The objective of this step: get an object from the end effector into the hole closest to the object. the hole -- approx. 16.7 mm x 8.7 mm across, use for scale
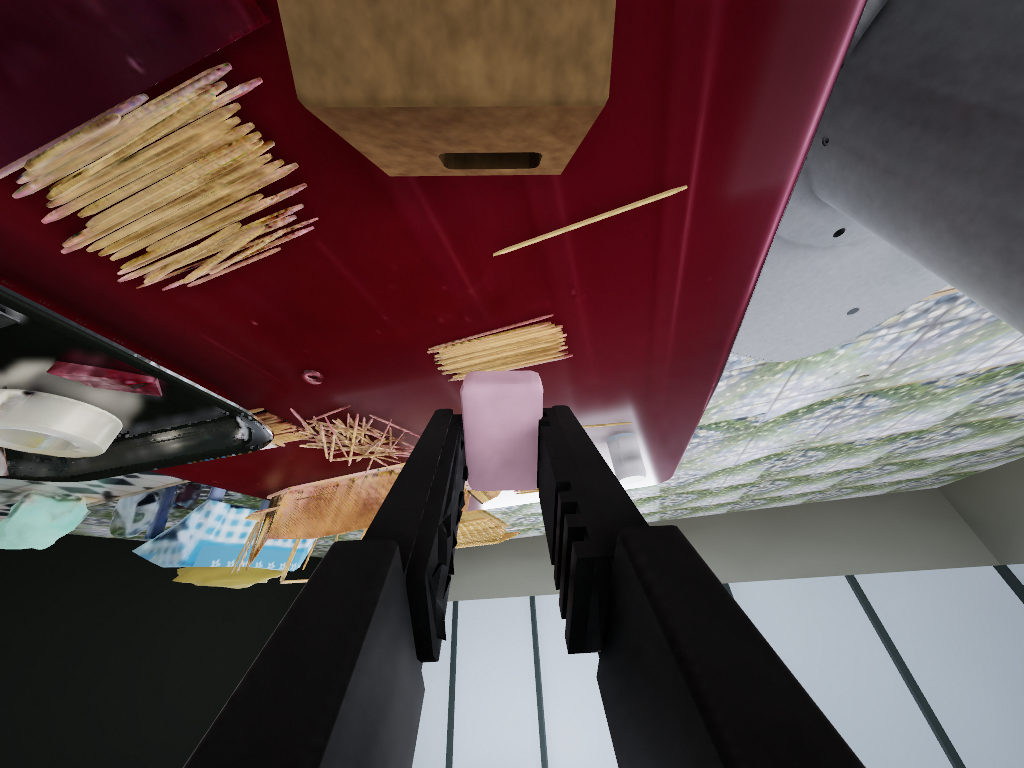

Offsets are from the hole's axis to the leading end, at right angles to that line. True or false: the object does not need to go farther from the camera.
False
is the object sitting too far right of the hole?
yes
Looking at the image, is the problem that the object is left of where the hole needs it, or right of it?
It's right of it.
